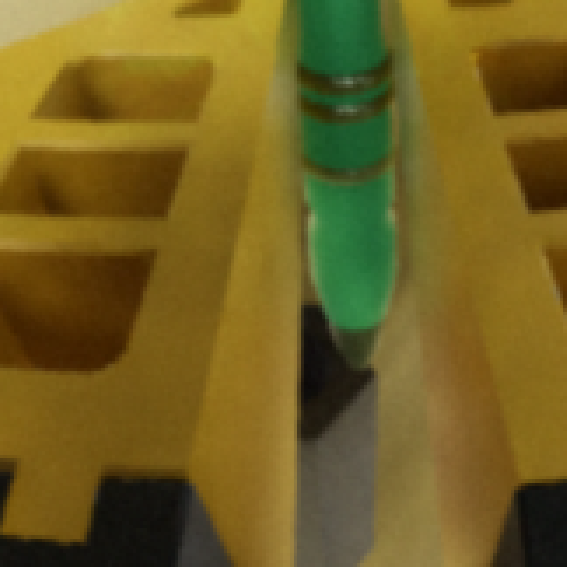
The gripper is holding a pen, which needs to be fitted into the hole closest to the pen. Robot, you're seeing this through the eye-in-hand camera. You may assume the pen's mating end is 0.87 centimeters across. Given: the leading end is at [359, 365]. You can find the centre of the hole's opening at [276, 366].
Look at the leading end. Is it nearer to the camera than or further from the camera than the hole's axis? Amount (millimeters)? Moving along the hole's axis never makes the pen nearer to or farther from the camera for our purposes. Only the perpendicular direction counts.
Nearer, 2.6 mm
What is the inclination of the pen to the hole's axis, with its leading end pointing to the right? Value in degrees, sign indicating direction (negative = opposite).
1
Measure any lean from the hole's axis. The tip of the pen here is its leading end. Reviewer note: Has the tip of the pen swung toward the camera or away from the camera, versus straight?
The tip has swung 10° toward the camera.
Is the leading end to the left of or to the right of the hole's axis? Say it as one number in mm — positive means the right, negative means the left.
9.1
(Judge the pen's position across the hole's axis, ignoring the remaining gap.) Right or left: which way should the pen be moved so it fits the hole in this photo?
left
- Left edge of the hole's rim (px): [221, 367]
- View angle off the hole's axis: 34°
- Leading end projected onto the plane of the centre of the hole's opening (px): [359, 380]
